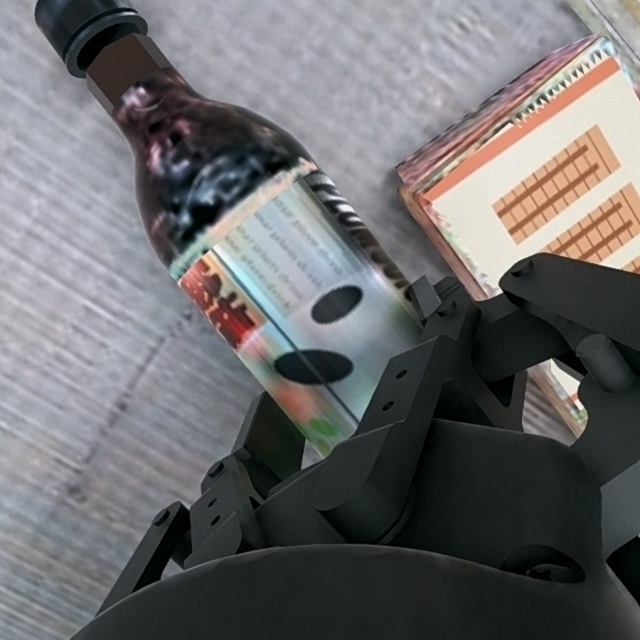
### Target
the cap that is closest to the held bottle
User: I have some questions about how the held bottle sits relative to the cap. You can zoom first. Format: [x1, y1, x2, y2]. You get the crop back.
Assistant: [0, 0, 370, 370]
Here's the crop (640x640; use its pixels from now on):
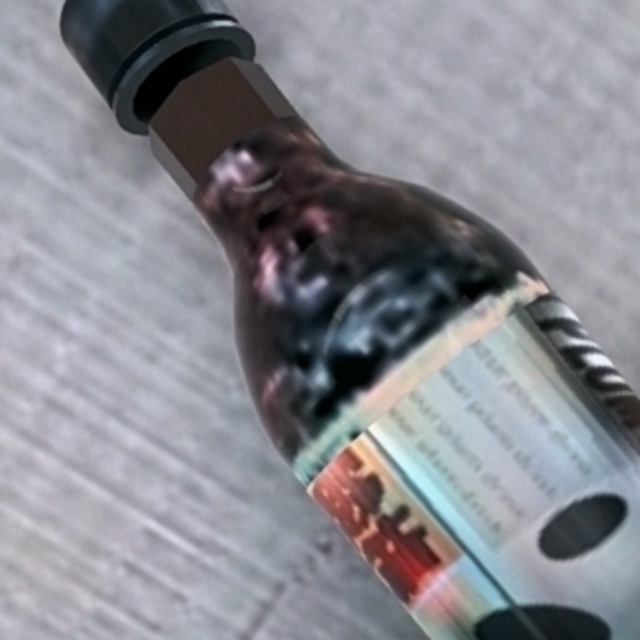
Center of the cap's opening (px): (188, 83)
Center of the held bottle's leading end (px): (205, 108)
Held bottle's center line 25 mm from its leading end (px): (296, 222)
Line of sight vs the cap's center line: 66 degrees
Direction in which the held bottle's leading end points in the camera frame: [-0.62, -0.77, -0.15]
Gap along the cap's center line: 11.4 mm
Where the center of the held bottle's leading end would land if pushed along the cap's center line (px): (164, 51)
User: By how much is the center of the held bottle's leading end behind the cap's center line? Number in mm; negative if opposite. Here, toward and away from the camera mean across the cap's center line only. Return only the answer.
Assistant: -14.4
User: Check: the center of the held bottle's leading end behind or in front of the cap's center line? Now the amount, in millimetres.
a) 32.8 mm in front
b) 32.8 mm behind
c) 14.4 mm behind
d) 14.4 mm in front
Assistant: d
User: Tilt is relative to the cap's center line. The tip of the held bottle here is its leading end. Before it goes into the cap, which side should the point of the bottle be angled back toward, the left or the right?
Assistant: It should be angled back toward the right.
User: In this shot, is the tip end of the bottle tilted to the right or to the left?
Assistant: It's tilted to the left.
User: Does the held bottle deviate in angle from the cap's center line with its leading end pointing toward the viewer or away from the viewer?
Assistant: Away
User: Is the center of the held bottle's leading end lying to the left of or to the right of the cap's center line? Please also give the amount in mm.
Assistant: 0.1 mm left
